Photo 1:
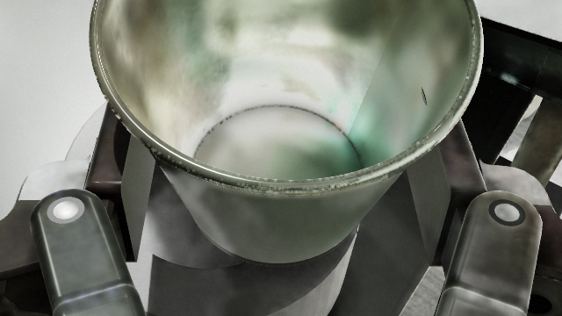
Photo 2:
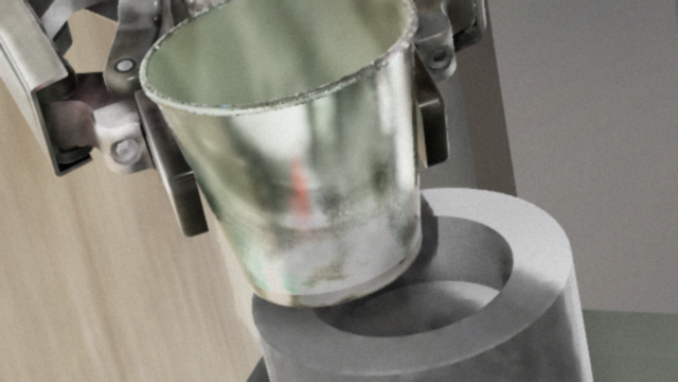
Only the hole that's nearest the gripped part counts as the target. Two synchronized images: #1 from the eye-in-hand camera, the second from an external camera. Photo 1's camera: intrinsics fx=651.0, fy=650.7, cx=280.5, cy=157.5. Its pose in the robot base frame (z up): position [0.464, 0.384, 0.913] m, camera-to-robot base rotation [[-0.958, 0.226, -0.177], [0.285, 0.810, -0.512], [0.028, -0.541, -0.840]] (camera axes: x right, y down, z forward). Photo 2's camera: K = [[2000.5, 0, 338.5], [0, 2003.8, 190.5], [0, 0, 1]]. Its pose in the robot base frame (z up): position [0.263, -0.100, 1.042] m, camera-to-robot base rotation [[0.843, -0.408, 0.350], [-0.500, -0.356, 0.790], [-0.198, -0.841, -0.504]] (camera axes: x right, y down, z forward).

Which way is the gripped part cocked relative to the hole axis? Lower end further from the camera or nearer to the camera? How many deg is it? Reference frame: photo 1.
further, 2 degrees
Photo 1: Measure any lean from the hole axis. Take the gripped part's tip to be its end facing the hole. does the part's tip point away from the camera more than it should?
yes
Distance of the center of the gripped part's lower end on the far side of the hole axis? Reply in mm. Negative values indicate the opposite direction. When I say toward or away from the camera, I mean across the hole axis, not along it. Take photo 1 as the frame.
-7
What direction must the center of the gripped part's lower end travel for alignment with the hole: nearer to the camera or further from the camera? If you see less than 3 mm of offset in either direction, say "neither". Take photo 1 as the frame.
further
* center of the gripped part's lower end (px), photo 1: (276,184)
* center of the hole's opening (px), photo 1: (213,176)
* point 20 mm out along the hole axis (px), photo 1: (208,134)
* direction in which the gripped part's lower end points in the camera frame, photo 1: [-0.03, 0.50, 0.86]
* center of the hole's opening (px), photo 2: (409,274)
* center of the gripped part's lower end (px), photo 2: (334,259)
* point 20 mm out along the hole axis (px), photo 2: (395,209)
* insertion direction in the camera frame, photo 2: [0.20, 0.84, 0.50]
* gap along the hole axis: 7 mm
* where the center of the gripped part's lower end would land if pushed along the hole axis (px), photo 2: (339,281)
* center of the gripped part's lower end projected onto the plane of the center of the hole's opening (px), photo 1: (276,197)
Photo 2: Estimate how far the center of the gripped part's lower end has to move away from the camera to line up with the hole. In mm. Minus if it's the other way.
-4
